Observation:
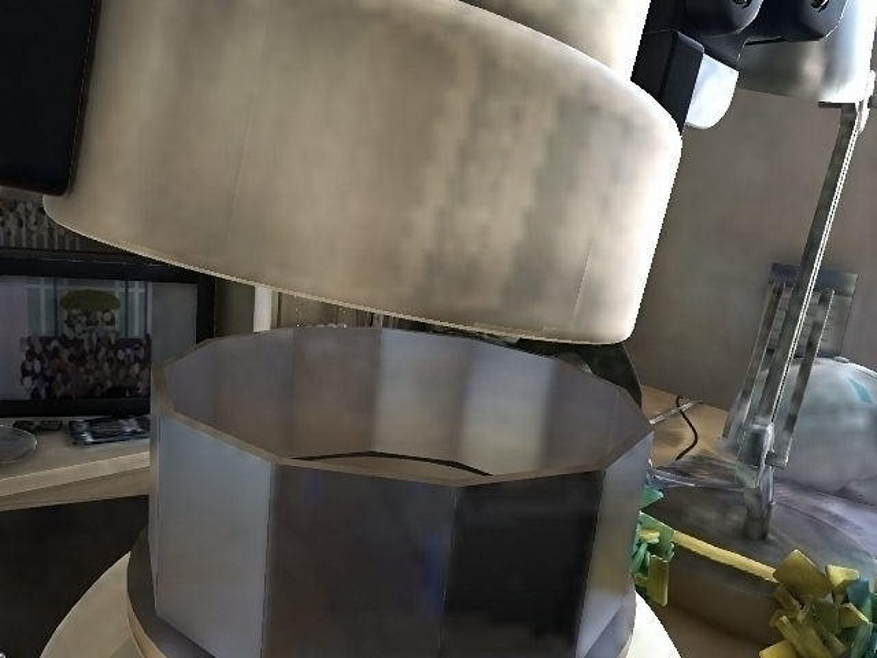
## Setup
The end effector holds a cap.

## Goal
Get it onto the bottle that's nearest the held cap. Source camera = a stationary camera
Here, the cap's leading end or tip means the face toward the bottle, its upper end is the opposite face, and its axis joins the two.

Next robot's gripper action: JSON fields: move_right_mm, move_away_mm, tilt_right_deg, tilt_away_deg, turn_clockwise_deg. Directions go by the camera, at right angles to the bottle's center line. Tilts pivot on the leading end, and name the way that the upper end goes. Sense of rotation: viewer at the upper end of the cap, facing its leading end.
{"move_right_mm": 7.8, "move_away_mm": -0.7, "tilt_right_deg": -7, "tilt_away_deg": -3, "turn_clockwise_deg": 0}
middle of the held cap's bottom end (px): (355, 272)
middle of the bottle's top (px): (405, 379)
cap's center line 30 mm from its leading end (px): (405, 33)
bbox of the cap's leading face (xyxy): [40, 210, 628, 347]
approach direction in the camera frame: [-0.10, 0.97, 0.20]
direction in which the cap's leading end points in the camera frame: [-0.22, 0.96, 0.14]
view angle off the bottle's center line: 74 deg
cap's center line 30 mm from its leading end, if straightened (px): (375, 24)
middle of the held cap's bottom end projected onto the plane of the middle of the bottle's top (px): (347, 372)
